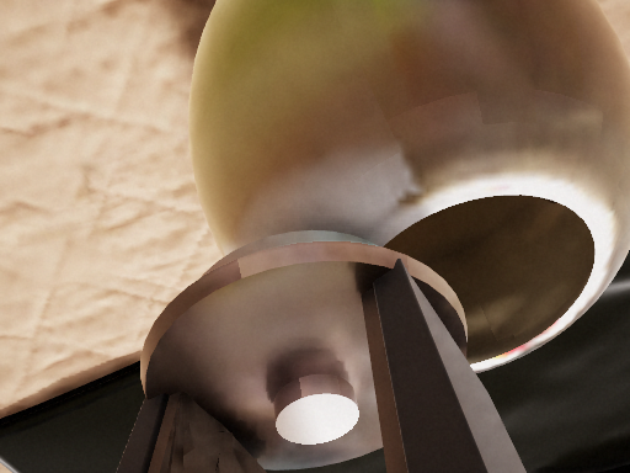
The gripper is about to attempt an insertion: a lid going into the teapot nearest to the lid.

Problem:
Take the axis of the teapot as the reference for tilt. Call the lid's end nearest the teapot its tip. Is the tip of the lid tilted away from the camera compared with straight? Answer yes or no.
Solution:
yes

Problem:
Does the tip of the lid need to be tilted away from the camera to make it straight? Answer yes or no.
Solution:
no

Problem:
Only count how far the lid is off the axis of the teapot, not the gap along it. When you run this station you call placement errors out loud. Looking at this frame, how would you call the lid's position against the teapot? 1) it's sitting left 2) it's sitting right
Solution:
1

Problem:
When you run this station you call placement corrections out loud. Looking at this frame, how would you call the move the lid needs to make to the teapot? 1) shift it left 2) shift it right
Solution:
2

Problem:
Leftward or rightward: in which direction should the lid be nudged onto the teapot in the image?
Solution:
Rightward
